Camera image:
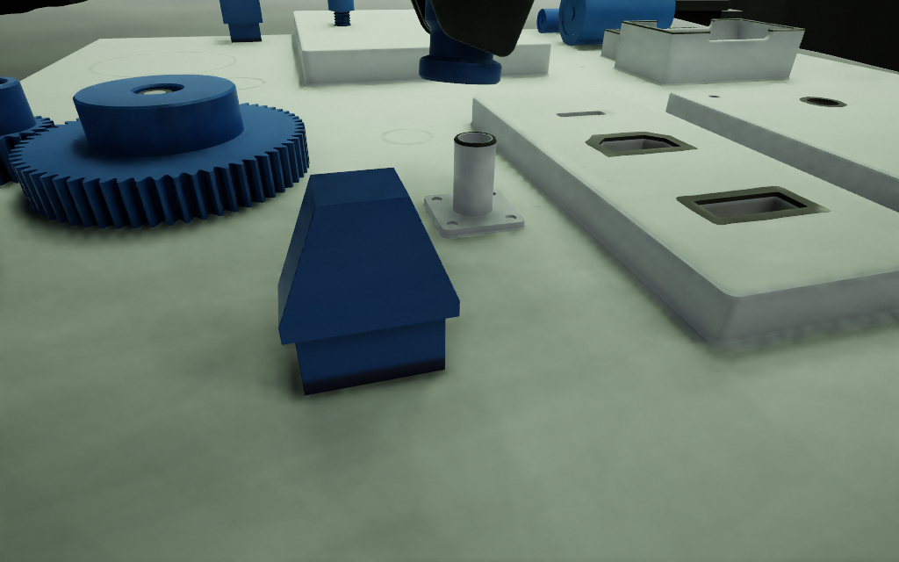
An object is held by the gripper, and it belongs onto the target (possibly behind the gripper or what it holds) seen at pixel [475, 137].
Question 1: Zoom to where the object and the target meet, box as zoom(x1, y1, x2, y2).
zoom(370, 40, 520, 190)
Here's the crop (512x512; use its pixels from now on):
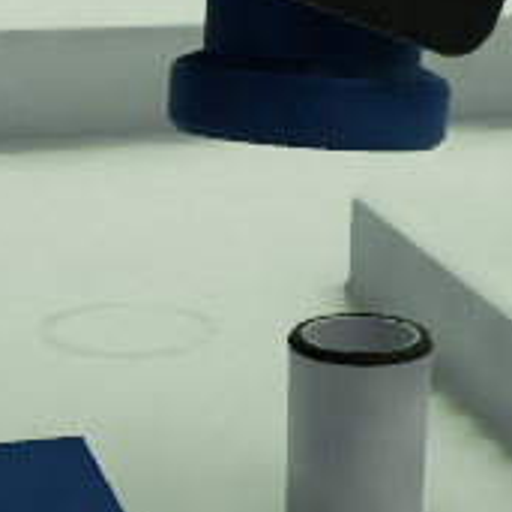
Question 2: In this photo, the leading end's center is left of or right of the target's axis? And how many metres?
Left, 0.0033 m
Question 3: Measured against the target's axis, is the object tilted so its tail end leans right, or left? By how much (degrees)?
Right, 3 degrees
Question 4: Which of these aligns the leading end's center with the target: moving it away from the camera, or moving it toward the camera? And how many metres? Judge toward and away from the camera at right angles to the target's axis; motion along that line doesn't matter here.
Away, 0.0029 m
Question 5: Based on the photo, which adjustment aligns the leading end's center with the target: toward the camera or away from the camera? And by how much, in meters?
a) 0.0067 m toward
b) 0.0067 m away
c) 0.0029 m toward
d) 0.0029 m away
d
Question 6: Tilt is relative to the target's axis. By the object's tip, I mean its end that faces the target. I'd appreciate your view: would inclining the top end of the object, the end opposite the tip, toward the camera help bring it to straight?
Yes
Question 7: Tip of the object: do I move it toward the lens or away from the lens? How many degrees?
Away from the lens, 7°
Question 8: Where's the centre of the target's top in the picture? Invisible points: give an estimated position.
(360, 333)
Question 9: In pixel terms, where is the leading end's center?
(306, 137)
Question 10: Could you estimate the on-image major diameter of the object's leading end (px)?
278 px
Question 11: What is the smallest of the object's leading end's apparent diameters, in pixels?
24 px
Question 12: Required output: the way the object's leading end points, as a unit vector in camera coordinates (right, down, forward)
[-0.07, 0.90, 0.43]
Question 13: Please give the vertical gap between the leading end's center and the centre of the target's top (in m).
0.0112 m
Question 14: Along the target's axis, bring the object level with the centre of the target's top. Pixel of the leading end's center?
(301, 347)
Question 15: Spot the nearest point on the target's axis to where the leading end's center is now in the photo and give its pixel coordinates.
(369, 127)
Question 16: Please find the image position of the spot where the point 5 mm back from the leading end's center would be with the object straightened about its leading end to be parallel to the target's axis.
(308, 34)
